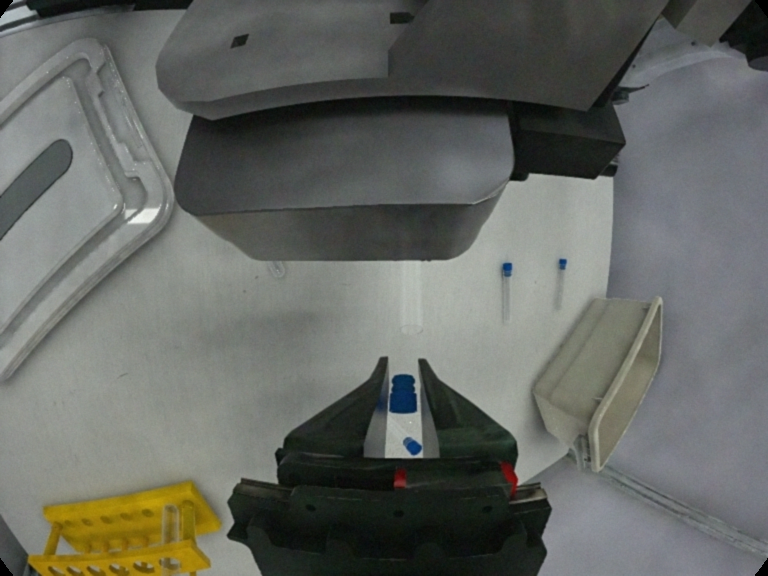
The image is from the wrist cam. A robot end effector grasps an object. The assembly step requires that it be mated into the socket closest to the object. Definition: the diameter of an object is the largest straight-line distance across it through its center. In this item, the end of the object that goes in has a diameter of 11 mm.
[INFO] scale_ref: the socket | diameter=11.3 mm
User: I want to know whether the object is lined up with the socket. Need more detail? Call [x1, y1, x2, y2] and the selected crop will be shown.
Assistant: [300, 260, 470, 430]
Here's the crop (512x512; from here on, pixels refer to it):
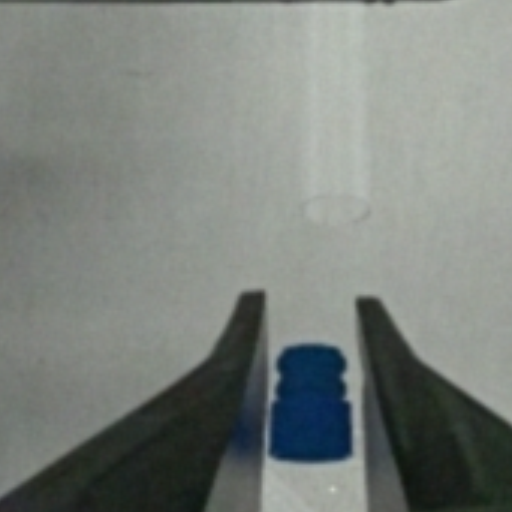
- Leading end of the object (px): (311, 351)
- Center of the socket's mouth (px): (335, 210)
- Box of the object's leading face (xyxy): [276, 342, 346, 360]
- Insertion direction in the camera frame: [0.04, -0.84, 0.53]
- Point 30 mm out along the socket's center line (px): (335, 381)
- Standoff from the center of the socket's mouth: 26 mm
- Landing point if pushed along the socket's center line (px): (313, 199)
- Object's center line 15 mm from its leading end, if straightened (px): (309, 445)
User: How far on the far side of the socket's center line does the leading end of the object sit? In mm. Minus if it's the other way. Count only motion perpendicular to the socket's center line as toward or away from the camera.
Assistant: -5
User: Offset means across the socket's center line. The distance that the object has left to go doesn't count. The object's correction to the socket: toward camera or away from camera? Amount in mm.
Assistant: Away from camera, 5 mm.
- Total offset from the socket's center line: 6 mm
